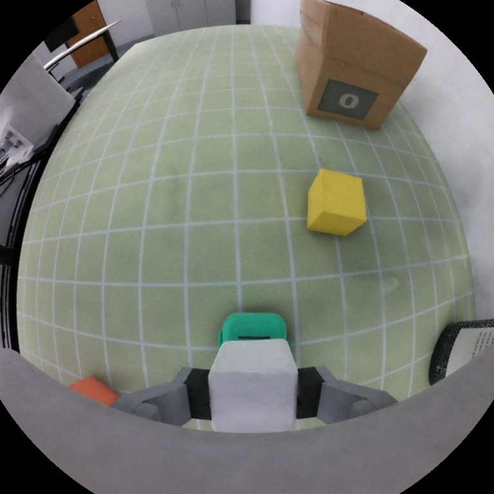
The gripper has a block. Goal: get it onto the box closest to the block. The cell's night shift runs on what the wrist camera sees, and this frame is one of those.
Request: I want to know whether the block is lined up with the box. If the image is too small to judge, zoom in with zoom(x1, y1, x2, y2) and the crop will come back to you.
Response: zoom(160, 270, 310, 420)
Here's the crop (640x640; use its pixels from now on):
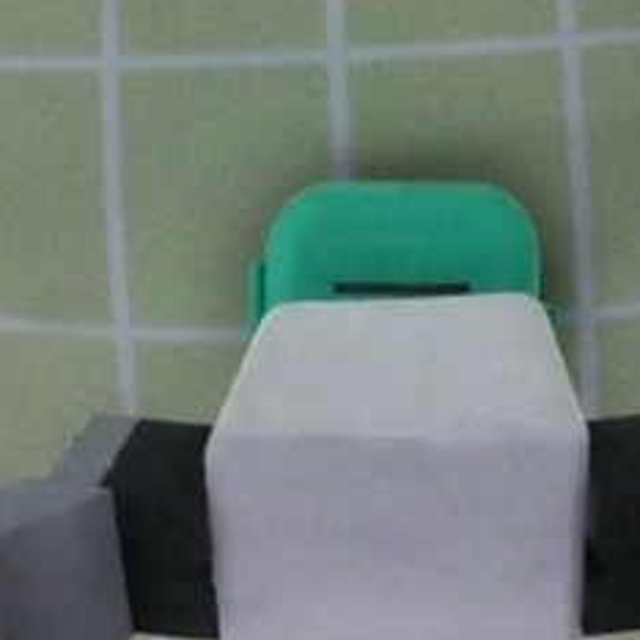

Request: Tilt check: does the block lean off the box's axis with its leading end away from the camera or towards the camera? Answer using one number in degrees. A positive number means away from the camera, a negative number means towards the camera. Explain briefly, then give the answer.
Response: If it were straight, the block would be seen about 20° from end-on
It's seen about 25° from end-on
Its tail end leans 25 - 20 = 5° away from the camera, so its leading end points towards the camera
Answer: -5

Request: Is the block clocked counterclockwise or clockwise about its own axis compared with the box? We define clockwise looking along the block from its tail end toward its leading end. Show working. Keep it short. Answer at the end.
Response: Across its leading end, its midline runs from [264, 421] to [542, 411]
Matched to the box, that would run from [264, 416] to [542, 416]
So it's rolled about 2° counterclockwise
Answer: Counterclockwise

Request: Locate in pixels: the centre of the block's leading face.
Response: [403, 420]

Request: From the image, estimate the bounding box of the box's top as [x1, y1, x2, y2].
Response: [276, 214, 527, 508]

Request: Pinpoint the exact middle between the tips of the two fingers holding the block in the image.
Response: [399, 478]

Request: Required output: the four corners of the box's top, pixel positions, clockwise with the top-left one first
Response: [277, 214], [527, 214], [518, 507], [276, 508]

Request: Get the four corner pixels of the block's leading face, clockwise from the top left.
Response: [256, 298], [543, 287], [540, 520], [273, 530]

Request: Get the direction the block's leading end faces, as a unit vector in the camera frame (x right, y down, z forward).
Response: [0.01, 0.17, 0.99]

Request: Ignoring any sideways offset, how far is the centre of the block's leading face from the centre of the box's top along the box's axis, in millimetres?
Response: 20.9 mm

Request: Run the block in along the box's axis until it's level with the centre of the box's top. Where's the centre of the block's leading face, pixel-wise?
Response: [398, 372]

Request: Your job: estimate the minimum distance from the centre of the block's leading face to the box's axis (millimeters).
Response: 0.4
